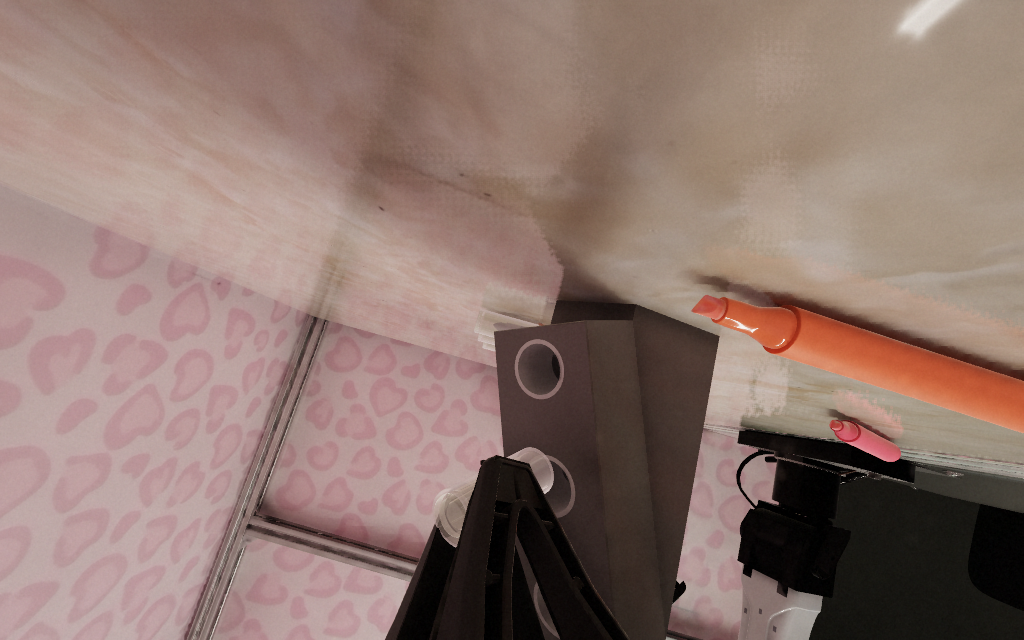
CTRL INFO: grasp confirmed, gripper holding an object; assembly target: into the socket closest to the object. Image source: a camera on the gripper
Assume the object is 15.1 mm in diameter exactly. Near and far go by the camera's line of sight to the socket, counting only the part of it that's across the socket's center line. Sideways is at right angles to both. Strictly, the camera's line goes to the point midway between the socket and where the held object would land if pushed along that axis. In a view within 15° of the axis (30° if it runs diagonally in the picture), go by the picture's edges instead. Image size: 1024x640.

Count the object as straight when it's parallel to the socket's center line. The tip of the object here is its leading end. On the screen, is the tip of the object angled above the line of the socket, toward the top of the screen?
Yes
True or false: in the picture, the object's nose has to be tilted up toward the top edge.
False
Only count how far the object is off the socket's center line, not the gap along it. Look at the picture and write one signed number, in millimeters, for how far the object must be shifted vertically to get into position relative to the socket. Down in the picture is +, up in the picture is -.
+6.2 mm
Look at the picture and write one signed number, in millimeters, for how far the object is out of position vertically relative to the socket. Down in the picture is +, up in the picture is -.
-6.2 mm
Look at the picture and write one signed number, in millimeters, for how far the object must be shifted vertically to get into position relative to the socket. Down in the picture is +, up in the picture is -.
+6.2 mm
